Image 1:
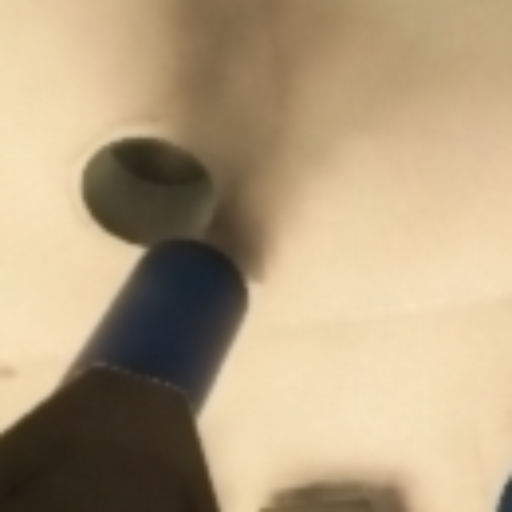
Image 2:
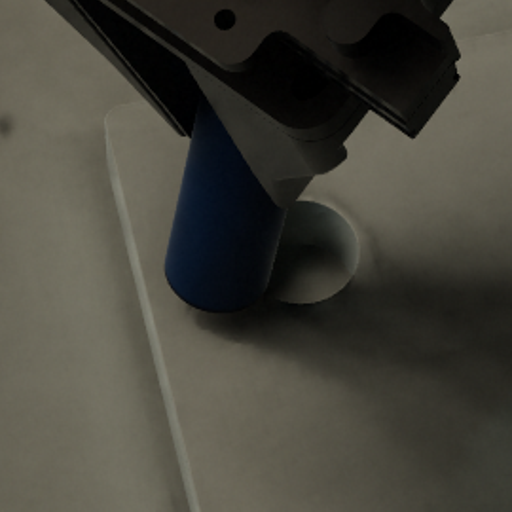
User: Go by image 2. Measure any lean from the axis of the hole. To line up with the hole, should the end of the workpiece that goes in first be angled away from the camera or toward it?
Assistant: away

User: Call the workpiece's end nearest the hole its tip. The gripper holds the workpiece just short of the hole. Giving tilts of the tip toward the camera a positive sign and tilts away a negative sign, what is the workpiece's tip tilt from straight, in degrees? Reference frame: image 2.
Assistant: +8°

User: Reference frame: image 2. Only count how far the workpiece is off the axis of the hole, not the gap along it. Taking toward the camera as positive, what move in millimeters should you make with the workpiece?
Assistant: -5 mm

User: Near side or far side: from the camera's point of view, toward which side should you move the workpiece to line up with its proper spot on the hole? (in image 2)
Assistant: Far side

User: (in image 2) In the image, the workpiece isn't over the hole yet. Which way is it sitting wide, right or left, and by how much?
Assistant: Left, 12 mm

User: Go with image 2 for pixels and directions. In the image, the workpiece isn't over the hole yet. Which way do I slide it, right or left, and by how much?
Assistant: Right, 12 mm

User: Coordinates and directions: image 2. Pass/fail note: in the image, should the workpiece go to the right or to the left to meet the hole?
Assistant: To the right

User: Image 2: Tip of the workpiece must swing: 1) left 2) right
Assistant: 2

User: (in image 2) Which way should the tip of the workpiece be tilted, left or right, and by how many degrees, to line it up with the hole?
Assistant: Right, 8 degrees
